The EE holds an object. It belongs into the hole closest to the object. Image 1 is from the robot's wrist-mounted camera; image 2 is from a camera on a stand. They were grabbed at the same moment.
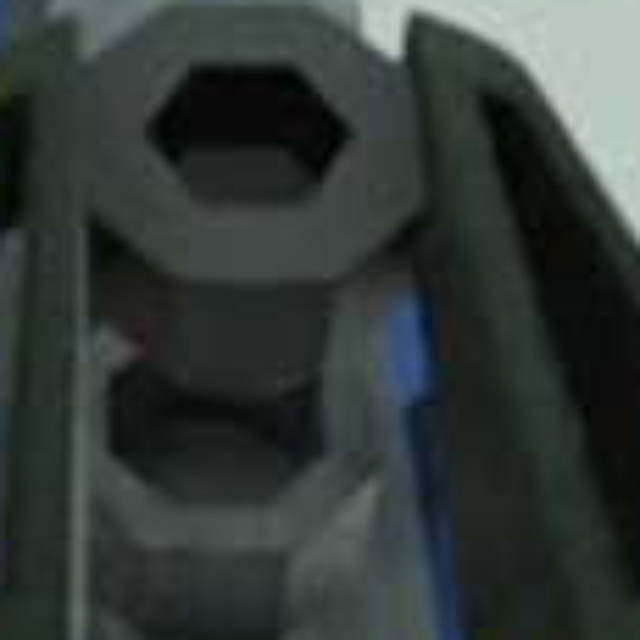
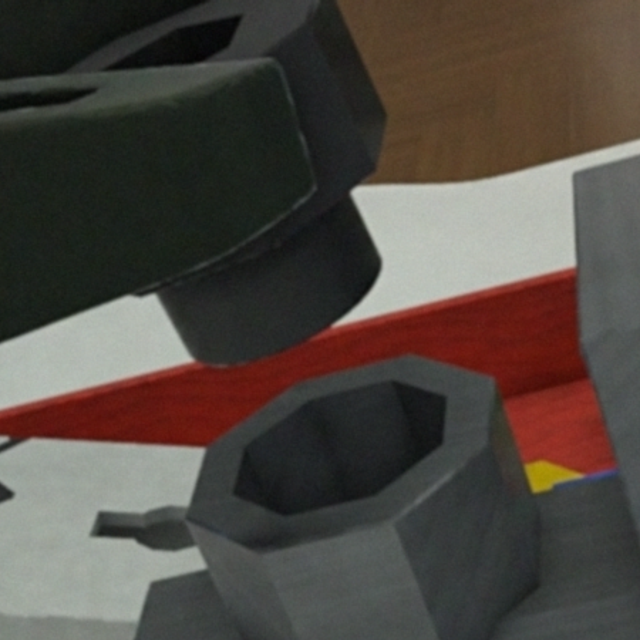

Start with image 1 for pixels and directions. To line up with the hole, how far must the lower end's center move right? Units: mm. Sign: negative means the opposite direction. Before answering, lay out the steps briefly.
Lower end at [230, 306], hole at [214, 414]
Gap along the axis ≈ 13.5 mm
Pushed straight in, it lands at [220, 412]
Its miss has a component of 5.5 px right
Scale that way ≈ 12.22 px/mm
Offset = 5.5 / 12.22 = 0.5 mm
Answer: -0.5
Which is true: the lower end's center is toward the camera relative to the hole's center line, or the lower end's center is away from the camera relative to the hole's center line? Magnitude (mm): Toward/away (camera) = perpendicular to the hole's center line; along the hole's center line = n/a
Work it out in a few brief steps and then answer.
Image 1: lower end at [230, 306], hole at [214, 414]
Image 2: lower end at [285, 305], hole at [340, 445]
Let g be the gap along the axis, d the offset away from image 1's camera, and s the offset to the right in image 1
s ≈ 0.5 mm
In image 1 it looks 8.2 mm out along the axis: 0.59 g + 0.8 d = 8.2
In image 2 it looks 11.6 mm out along the axis: 0.88 g - 0.19 d - 0.44 s = 11.6
Solving: g = 13.5 mm, d = 0.3 mm
Answer: away, 0.3 mm
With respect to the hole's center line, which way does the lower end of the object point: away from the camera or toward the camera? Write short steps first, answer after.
If it were straight, the object would be seen about 40° from end-on
It's seen about 34° from end-on
Its back end leans 40 - 34 = 6° toward the camera, so its lower end points away from the camera
Answer: away
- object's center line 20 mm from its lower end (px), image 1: [247, 141]
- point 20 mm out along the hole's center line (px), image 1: [229, 253]
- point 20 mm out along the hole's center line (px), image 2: [254, 230]
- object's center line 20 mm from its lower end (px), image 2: [165, 73]
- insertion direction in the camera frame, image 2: [0.28, 0.80, 0.54]
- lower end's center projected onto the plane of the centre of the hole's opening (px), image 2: [342, 447]
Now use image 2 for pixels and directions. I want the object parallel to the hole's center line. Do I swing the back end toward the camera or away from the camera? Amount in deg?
toward, 2°
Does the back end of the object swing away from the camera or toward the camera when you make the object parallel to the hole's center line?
toward
